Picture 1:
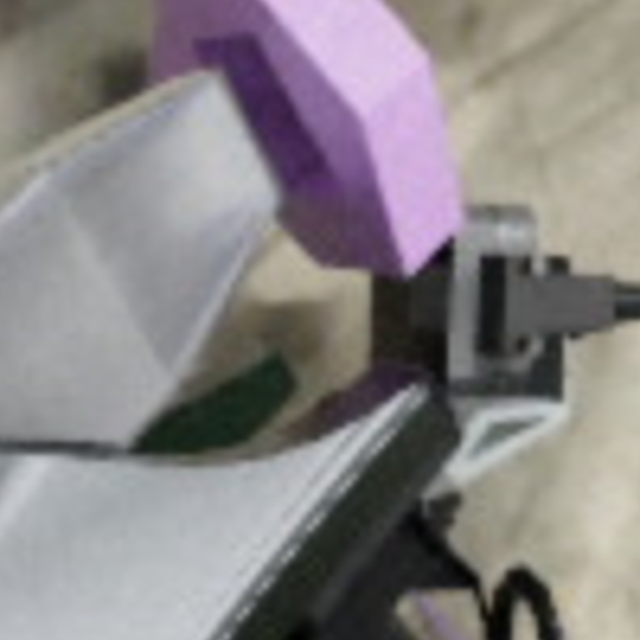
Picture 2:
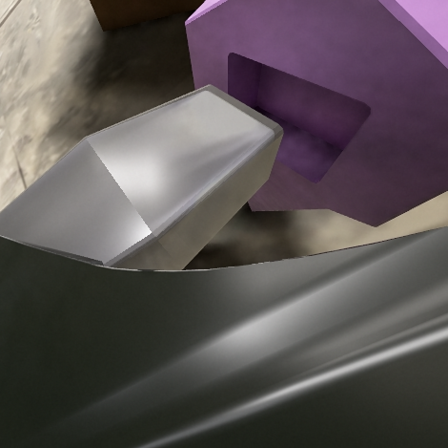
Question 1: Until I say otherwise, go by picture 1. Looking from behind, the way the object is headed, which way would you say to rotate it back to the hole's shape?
Clockwise.
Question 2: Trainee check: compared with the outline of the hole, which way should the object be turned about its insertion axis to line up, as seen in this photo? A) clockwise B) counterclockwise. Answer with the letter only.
A
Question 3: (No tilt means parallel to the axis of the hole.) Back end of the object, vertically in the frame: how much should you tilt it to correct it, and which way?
3°, down
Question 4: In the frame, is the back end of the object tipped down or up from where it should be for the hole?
up
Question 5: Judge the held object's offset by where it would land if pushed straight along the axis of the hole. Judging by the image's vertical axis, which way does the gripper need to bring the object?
Down
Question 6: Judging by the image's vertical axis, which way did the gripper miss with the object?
Up
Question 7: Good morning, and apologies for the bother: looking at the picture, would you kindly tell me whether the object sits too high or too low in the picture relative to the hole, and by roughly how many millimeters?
Too high, by 3.3 mm
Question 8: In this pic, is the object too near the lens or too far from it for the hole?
Too near
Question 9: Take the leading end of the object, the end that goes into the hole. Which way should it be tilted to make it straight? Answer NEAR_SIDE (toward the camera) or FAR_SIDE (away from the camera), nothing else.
NEAR_SIDE
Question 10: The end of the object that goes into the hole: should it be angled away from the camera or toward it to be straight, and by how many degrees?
Toward the camera, 3°
